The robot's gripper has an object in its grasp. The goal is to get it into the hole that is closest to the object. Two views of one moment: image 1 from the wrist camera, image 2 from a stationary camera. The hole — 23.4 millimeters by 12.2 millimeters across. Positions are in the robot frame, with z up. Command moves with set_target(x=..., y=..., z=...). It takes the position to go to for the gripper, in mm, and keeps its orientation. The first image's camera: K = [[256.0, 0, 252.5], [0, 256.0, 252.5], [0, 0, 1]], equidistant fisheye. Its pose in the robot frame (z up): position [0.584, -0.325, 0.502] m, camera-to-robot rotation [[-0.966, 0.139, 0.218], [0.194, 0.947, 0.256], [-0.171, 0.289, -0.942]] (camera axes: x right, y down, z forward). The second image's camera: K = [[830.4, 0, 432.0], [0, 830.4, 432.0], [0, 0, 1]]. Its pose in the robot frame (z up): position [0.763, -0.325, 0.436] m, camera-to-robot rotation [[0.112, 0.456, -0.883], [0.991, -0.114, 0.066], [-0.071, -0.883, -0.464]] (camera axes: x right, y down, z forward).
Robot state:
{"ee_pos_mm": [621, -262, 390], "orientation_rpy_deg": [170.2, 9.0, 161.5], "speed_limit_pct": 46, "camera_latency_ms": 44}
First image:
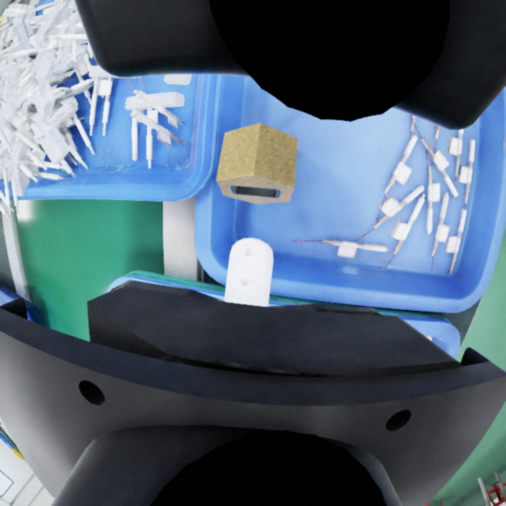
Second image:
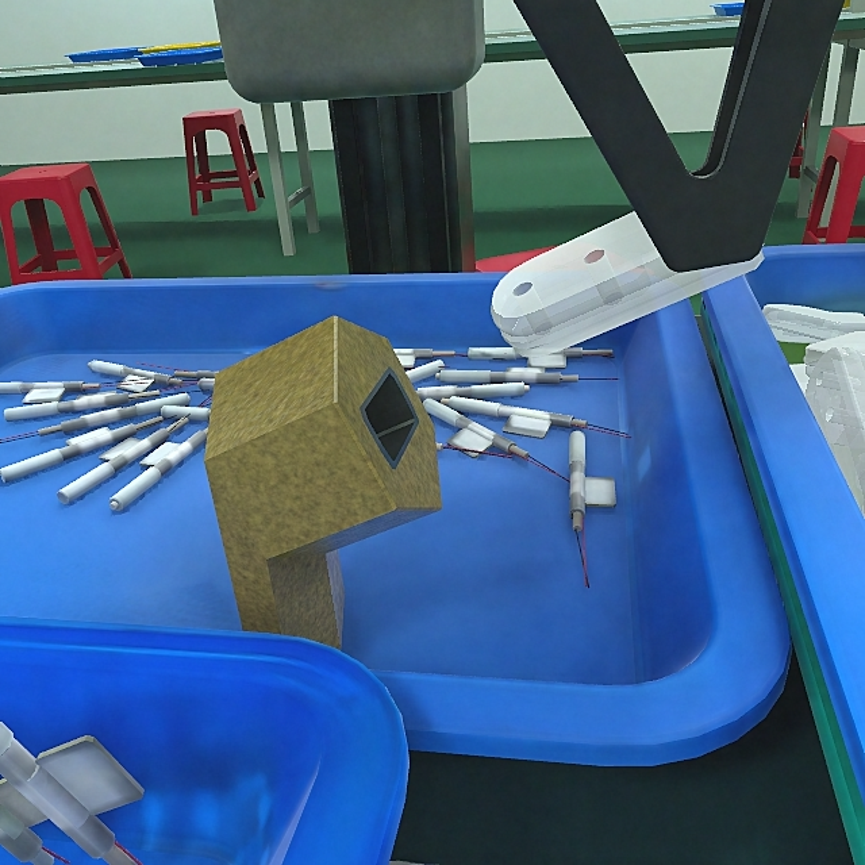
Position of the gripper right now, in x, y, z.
[621, -262, 390]

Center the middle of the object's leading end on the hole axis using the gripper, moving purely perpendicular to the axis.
set_target(x=625, y=-260, z=383)

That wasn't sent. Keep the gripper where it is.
set_target(x=621, y=-262, z=390)
